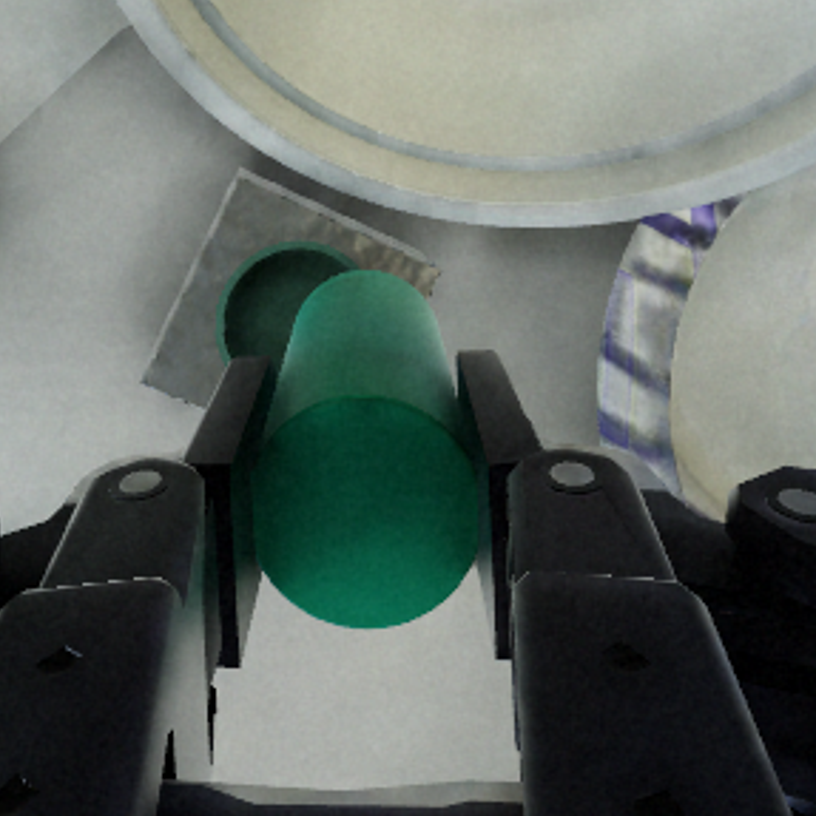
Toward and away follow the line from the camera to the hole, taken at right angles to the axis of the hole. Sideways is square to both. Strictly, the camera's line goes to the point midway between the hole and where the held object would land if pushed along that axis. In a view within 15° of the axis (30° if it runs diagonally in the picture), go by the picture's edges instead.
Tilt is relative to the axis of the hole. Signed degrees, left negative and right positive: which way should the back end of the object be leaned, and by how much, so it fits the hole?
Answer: +10°
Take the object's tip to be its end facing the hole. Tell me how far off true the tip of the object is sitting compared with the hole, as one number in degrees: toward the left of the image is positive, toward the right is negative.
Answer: -10°
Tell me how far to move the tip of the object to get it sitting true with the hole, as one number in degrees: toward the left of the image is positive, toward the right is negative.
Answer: 10°
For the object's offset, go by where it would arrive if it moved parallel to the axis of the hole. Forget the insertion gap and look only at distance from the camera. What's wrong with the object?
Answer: Too far from the camera.
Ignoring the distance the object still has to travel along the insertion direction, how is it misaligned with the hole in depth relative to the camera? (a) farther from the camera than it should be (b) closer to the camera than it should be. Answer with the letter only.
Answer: a
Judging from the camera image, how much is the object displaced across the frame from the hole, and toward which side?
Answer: 11 mm toward the right
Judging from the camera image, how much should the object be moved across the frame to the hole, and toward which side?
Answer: 11 mm toward the left
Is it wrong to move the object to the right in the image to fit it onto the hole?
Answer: Yes
